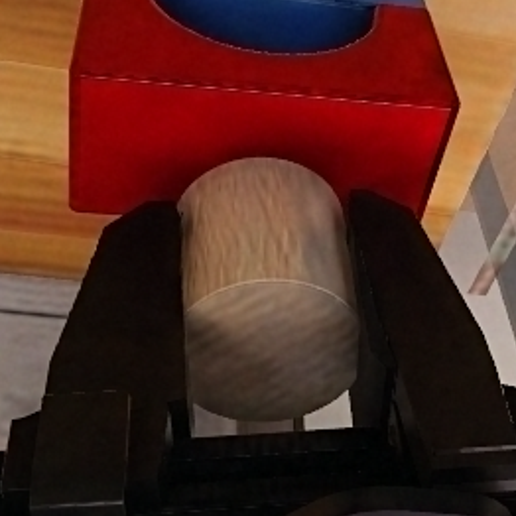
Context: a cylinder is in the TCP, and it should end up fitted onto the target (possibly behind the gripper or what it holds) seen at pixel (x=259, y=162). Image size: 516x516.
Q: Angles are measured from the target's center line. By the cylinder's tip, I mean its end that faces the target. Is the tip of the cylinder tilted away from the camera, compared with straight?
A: Yes
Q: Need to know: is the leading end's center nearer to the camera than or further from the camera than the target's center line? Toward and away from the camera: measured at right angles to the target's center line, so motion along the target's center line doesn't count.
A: Further
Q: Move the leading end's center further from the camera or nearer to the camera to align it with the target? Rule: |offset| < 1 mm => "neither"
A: Nearer
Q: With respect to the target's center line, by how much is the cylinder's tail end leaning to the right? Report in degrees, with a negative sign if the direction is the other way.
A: 0
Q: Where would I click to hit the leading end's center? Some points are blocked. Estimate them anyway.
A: (258, 226)
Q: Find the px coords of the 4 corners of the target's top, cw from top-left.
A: (68, 69), (464, 105), (418, 239), (67, 215)
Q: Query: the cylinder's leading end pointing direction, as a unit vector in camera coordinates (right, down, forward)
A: [-0.08, -0.59, 0.81]
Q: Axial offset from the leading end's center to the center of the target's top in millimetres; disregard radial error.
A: 4 mm
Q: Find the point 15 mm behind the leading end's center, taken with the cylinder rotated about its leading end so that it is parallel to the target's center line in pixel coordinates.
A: (262, 294)
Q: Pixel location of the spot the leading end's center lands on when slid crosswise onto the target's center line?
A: (261, 179)
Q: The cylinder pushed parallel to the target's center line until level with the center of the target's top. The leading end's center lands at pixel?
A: (257, 208)
